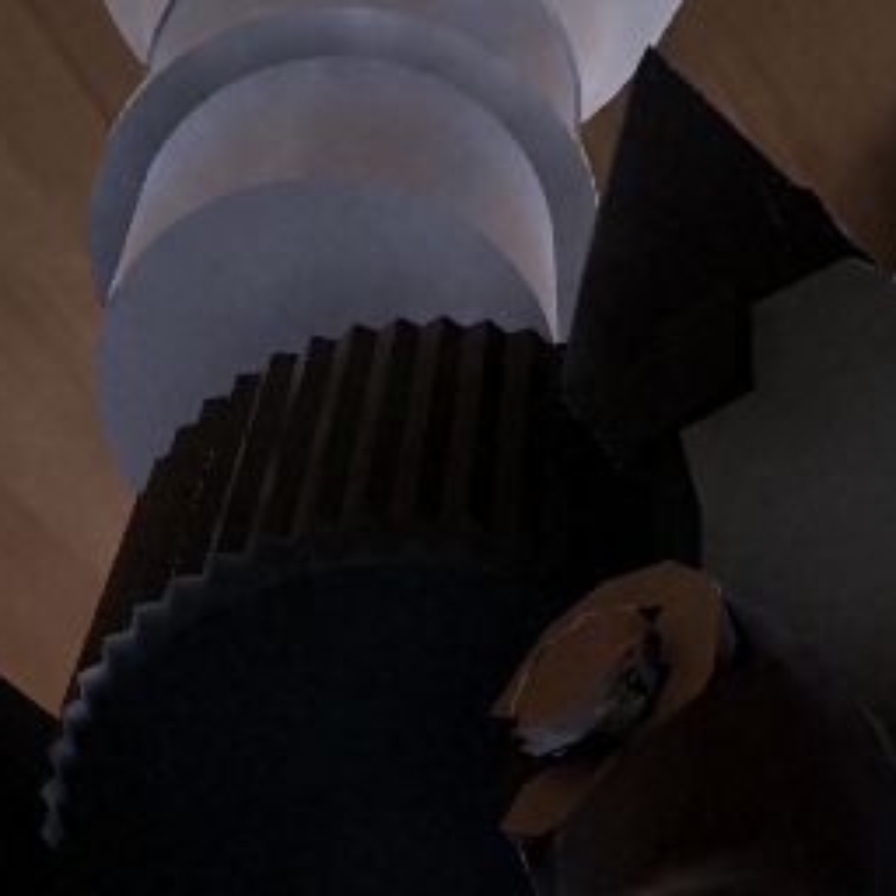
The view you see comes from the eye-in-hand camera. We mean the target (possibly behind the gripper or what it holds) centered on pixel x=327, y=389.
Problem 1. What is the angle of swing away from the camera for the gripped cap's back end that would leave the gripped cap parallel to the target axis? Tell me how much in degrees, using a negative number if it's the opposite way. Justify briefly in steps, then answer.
If it were straight, the gripped cap would be seen about 34° from end-on
It's seen about 32° from end-on
Its back end leans 34 - 32 = 2° closer to the camera, so its leading end points farther from the camera
So: 2
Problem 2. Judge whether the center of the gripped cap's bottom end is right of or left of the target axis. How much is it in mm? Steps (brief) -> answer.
Leading end at (445, 609), target at (327, 389)
Gap along the axis ≈ 20.9 mm
Pushed straight on, it lands at (452, 396)
Its miss has a component of 125.4 px right
Scale that way ≈ 17.94 px/mm
Offset = 125.4 / 17.94 = 7.0 mm
So: right, 7.0 mm
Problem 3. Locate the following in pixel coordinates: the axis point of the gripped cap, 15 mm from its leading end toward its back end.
(423, 797)
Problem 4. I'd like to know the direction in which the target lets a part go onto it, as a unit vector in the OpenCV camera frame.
[-0.02, -0.44, 0.90]
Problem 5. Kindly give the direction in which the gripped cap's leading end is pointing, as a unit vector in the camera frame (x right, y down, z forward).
[0.03, -0.40, 0.91]
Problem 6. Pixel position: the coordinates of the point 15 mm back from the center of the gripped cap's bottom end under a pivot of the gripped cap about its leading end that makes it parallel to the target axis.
(438, 810)
